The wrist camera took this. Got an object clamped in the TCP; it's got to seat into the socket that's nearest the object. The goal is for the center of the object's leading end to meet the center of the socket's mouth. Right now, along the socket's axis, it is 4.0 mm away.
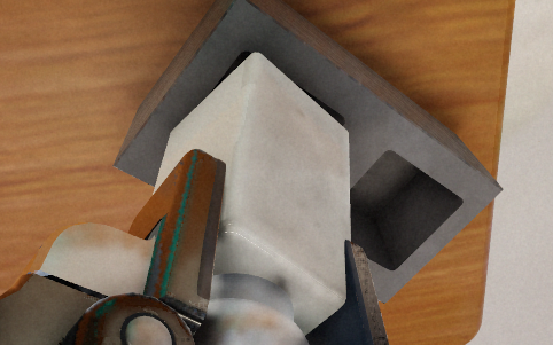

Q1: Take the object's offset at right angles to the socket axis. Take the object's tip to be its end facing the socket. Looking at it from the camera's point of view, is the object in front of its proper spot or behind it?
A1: front

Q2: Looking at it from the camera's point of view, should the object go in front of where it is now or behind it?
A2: behind

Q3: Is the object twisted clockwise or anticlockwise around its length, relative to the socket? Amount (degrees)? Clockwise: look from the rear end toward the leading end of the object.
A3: 6° clockwise

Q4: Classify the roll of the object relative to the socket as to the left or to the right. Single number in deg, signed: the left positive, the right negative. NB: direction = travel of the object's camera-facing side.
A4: -6

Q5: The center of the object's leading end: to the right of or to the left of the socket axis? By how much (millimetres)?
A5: 0.3 mm right

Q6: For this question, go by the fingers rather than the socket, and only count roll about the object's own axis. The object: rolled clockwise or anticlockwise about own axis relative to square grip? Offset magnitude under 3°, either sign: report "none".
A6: Clockwise

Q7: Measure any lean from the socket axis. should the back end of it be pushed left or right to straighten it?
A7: right

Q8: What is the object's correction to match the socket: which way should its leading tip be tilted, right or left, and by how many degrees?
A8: Left, 7 degrees

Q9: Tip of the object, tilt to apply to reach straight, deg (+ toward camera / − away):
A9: -4°

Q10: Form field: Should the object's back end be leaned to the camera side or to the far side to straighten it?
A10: The back end should be leaned 4° to the camera side.

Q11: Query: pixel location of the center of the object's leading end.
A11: (260, 133)

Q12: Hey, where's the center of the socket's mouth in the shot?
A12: (259, 134)

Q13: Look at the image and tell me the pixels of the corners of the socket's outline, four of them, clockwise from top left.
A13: (244, 48), (348, 119), (272, 206), (167, 148)

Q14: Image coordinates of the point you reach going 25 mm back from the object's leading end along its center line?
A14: (252, 191)

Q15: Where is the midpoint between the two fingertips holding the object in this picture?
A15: (252, 234)

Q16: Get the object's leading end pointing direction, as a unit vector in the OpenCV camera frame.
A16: [-0.05, -0.50, 0.87]

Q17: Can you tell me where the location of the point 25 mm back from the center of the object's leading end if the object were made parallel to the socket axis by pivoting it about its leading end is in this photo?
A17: (265, 185)

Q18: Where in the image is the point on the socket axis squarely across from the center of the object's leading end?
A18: (260, 140)

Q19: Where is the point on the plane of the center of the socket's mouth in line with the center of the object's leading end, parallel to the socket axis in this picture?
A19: (260, 126)
